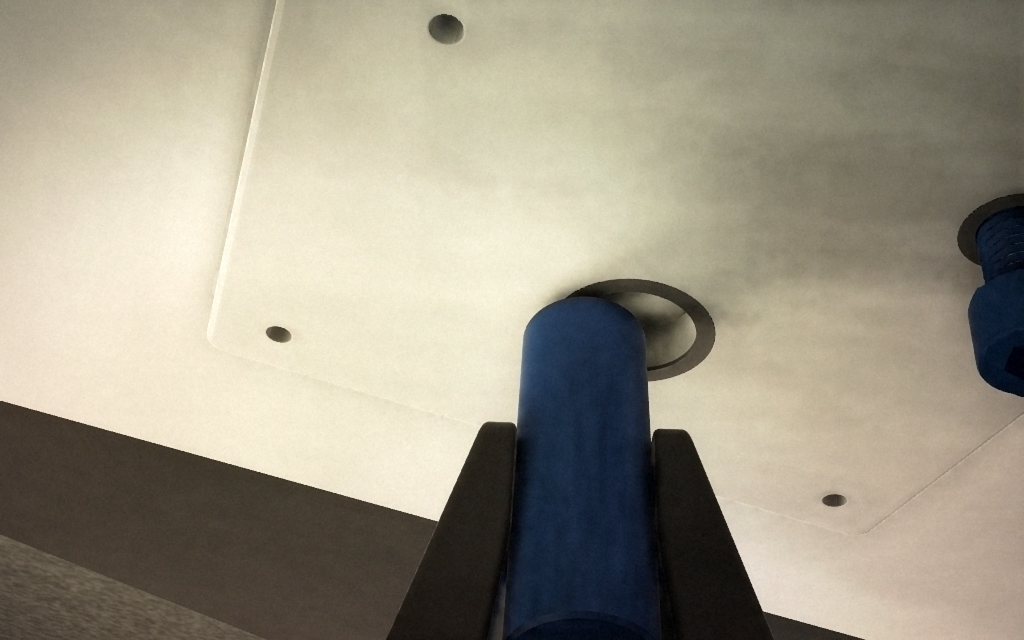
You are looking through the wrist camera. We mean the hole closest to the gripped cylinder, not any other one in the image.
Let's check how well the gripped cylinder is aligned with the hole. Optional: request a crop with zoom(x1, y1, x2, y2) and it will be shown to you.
zoom(300, 130, 810, 640)
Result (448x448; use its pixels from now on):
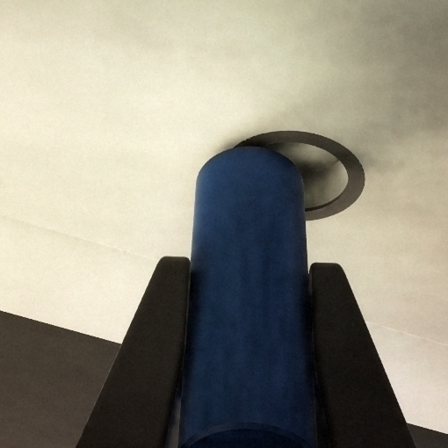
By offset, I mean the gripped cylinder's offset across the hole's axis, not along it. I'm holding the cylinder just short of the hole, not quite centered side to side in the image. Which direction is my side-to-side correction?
Rightward.
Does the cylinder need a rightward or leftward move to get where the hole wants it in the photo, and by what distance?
Rightward, 6.4 mm
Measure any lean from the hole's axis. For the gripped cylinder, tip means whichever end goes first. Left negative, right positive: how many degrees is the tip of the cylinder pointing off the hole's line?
-4.0°
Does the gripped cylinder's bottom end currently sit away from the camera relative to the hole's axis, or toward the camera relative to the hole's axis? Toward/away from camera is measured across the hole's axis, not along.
toward
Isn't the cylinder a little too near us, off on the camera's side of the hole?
Yes
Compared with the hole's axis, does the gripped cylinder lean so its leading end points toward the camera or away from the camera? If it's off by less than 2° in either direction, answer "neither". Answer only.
away
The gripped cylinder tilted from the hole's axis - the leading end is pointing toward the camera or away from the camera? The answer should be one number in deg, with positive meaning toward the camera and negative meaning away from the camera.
-10.0
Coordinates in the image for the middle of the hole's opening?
[292, 178]
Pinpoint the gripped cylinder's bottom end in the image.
[249, 185]
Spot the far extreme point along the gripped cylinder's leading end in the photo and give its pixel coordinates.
[247, 224]
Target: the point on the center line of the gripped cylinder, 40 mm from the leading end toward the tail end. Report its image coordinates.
[247, 403]
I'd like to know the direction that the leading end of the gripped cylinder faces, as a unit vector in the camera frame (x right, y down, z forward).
[0.05, -0.65, 0.76]
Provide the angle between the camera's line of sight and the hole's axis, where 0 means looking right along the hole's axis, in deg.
51.2°
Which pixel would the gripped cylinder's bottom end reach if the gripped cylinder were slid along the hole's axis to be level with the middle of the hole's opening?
[250, 172]
